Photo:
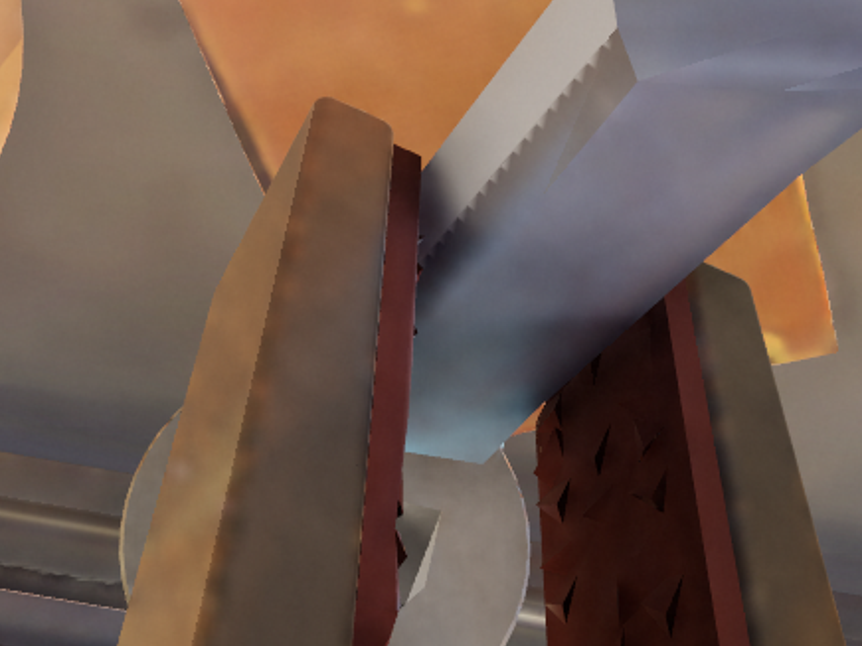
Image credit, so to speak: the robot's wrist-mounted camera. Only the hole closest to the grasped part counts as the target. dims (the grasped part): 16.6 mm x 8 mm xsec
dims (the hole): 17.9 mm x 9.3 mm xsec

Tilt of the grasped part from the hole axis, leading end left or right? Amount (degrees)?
left, 17.0 deg

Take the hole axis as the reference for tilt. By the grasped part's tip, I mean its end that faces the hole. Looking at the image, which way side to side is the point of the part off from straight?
Left

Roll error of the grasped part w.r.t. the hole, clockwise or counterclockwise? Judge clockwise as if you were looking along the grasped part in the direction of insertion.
counterclockwise

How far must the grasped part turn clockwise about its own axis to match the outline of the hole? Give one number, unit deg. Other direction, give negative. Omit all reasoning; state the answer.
15.1

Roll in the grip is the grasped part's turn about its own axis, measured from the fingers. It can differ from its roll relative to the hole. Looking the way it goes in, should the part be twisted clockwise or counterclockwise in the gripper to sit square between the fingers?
It should be twisted clockwise in the gripper.

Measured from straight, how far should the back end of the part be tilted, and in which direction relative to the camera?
8.5°, toward the camera

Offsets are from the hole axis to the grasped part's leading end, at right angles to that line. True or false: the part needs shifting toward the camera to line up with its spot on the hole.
True

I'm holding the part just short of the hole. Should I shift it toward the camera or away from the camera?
I should shift it toward the camera.
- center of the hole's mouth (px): (328, 536)
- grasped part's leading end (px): (388, 413)
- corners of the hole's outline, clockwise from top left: (241, 462), (441, 511), (418, 612), (212, 563)
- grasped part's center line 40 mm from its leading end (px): (674, 112)
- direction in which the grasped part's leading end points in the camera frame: [-0.43, 0.46, 0.77]
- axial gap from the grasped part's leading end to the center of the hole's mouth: 20.1 mm
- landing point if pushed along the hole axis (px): (367, 499)
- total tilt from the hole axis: 18.9 deg
